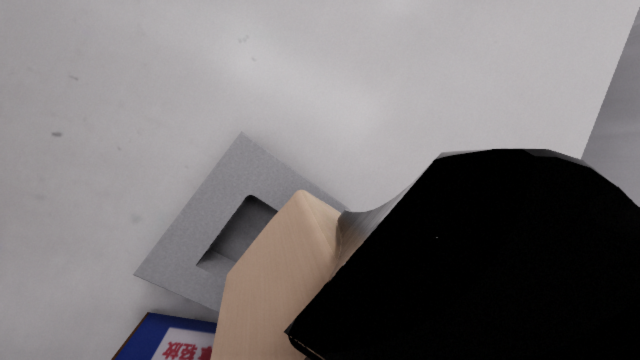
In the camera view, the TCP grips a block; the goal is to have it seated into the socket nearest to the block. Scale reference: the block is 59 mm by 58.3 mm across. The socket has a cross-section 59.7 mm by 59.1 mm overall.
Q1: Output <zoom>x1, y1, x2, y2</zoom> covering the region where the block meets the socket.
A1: <zoom>60, 40, 380, 360</zoom>
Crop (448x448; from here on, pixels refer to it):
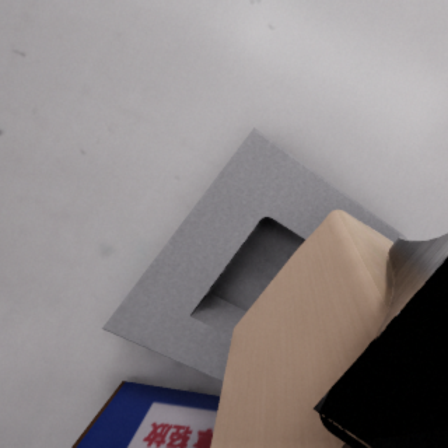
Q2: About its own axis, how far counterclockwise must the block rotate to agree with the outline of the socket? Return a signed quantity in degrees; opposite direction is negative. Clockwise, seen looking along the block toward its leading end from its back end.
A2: 1
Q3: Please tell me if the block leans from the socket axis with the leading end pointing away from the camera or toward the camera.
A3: toward
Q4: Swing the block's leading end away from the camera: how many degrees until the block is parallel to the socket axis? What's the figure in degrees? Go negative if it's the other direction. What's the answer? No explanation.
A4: 15
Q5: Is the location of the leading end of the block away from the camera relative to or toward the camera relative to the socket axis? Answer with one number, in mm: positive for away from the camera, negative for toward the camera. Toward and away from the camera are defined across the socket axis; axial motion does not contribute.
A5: -11.7
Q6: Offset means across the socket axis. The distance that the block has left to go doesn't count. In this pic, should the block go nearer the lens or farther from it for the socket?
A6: Farther
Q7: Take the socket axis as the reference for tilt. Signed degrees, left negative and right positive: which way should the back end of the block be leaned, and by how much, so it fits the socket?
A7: -4°
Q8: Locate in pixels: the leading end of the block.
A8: (344, 297)
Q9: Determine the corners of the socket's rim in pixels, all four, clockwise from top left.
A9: (264, 213), (359, 274), (294, 367), (189, 316)
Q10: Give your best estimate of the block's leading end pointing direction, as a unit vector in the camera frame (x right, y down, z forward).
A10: [-0.30, -0.34, 0.89]
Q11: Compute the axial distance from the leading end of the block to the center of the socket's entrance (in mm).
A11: 35.2 mm
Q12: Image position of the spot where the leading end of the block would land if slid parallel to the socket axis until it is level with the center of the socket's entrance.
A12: (334, 265)
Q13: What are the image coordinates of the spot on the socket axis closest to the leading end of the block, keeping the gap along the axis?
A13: (272, 336)
